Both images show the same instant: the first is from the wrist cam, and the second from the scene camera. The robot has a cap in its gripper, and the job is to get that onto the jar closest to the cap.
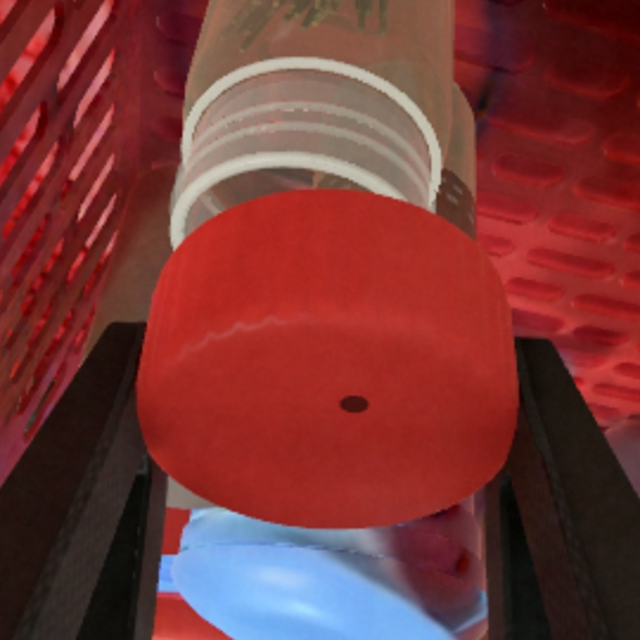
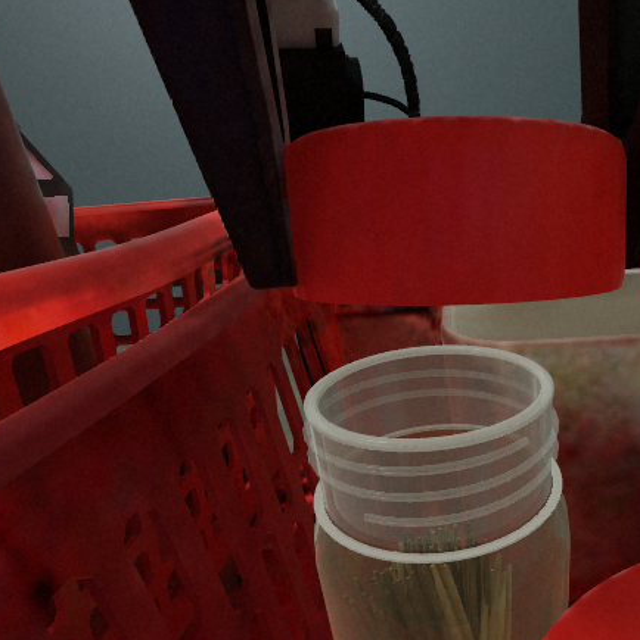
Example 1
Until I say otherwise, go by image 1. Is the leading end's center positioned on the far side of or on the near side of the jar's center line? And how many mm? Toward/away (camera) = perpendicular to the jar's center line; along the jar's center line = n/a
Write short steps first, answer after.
Image 1: leading end at (330, 329), jar at (298, 255)
Image 2: leading end at (459, 286), jar at (429, 383)
Let g be the gap along the axis, d the offset away from image 1's camera, and s the offset to the right in image 1
s ≈ 5.2 mm
In image 1 it looks 8.2 mm out along the axis: 0.77 g + 0.64 d - 0.02 s = 8.2
In image 2 it looks 12.7 mm out along the axis: 0.92 g - 0.38 d + 0.01 s = 12.7
Solving: g = 12.8 mm, d = -2.4 mm
Answer: 2.4 mm to the near side

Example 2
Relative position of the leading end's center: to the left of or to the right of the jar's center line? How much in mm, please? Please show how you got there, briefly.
Leading end at (330, 329), jar at (298, 255)
Gap along the axis ≈ 12.7 mm
Pushed straight on, it lands at (338, 249)
Its miss has a component of 39.7 px right
Scale that way ≈ 7.6 px/mm
Offset = 39.7 / 7.6 = 5.2 mm
Answer: 5.2 mm right

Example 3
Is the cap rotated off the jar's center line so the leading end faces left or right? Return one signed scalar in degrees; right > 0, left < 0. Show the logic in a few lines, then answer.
Leading end at (330, 329)
10 mm back along its center line: (327, 395)
If it were straight, that would be at (322, 400)
The difference has a component of 3.8 px right
At about 8.73 px/mm, that's 3.8 / 8.73 = 0.4 mm
Its rear end leans asin(0.4 / 10) = 2° that way, so its leading end points left
Answer: -2

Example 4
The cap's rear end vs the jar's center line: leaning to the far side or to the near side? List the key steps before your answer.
Leading end at (330, 329)
10 mm back along its center line: (327, 395)
If it were straight, that would be at (322, 400)
The difference has a component of 5.8 px to the near side
At about 4.31 px/mm, that's 5.8 / 4.31 = 1.3 mm
Its rear end leans asin(1.3 / 10) = 7° that way, so its leading end points to the far side
Answer: near side
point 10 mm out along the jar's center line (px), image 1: (289, 317)
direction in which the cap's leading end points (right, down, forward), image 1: [0.04, -0.78, 0.63]
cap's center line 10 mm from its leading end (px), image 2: (456, 206)
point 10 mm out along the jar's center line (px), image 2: (423, 313)
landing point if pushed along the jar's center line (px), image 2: (464, 374)

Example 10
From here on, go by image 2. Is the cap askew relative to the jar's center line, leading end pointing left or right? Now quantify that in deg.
2° left

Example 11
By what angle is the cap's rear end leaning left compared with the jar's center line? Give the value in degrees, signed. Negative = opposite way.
-2
